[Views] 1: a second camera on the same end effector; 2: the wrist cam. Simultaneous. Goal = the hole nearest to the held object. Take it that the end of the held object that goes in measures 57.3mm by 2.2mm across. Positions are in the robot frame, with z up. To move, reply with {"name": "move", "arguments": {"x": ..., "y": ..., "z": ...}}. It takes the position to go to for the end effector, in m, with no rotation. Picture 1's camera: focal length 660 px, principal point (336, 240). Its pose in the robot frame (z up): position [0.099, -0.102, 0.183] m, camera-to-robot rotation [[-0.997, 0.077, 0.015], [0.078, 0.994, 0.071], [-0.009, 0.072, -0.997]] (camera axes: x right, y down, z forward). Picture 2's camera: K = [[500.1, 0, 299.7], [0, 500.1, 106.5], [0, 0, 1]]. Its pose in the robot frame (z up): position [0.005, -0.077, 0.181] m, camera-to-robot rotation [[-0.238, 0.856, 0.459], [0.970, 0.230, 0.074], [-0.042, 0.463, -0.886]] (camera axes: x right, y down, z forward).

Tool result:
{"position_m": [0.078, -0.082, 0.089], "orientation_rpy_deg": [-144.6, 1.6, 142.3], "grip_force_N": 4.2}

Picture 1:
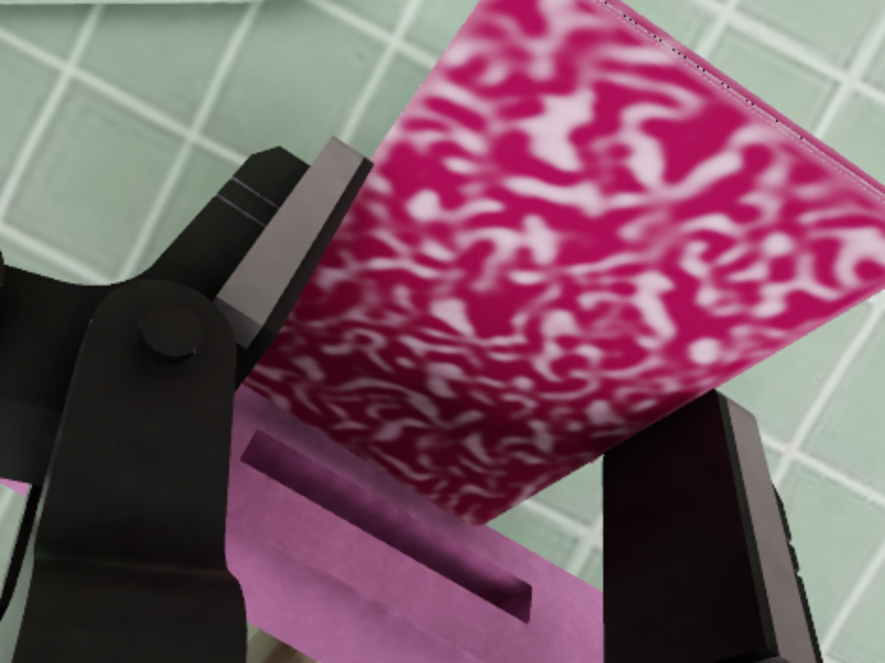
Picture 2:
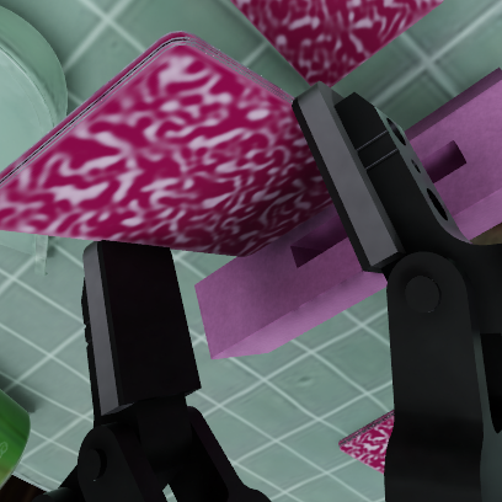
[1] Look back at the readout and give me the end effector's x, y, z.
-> [0.078, -0.082, 0.089]
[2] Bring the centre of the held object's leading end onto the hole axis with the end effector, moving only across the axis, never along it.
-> {"name": "move", "arguments": {"x": 0.069, "y": -0.072, "z": 0.094}}
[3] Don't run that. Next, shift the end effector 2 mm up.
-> {"name": "move", "arguments": {"x": 0.078, "y": -0.082, "z": 0.091}}
